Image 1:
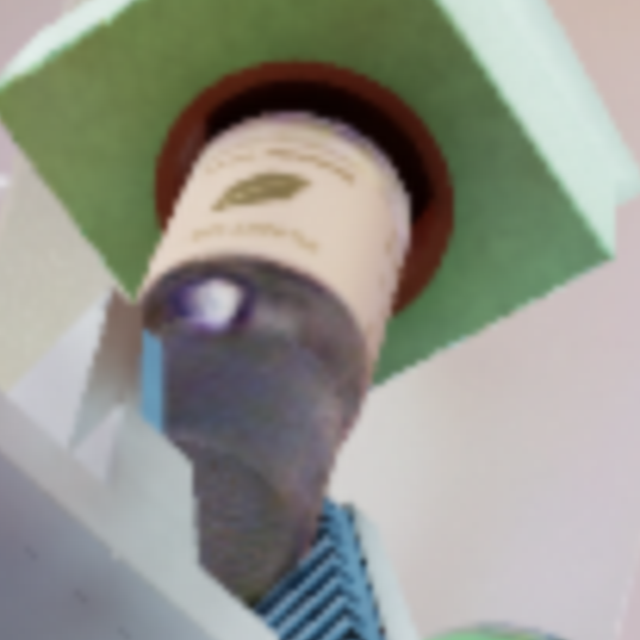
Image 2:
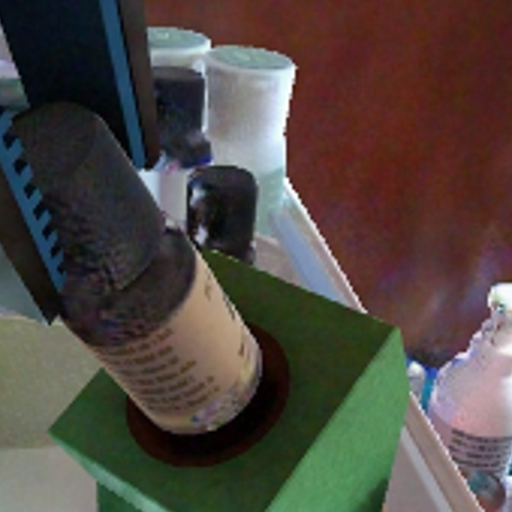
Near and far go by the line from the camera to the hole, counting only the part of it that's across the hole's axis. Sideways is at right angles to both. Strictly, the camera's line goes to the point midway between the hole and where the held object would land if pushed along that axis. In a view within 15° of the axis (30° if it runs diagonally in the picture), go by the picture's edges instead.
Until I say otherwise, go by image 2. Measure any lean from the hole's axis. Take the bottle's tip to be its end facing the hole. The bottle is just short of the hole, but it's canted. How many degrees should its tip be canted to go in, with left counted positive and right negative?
+4°

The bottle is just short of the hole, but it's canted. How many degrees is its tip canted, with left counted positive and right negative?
-4°
